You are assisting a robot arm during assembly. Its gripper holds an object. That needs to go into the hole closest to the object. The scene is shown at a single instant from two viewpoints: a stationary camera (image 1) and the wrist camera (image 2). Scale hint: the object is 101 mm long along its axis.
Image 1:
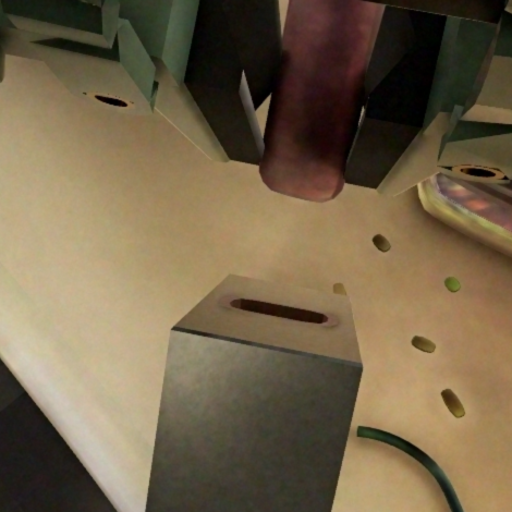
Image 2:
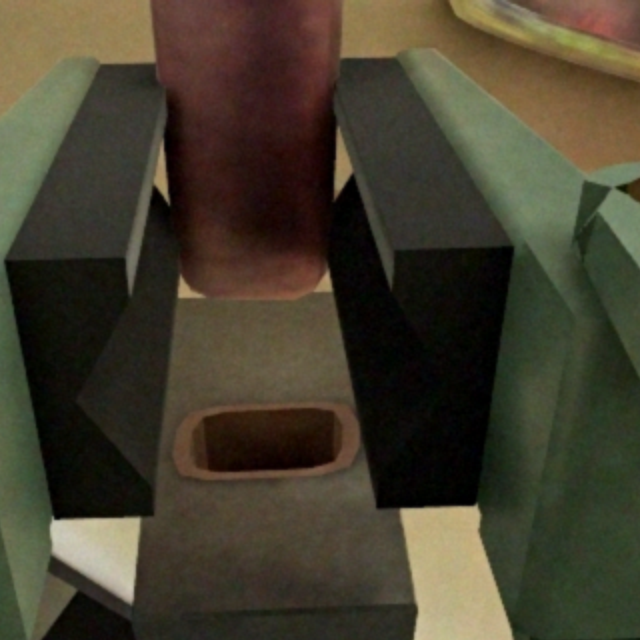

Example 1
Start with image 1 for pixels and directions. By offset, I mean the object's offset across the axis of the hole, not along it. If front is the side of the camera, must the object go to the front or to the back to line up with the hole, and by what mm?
To the front, 2.6 mm.
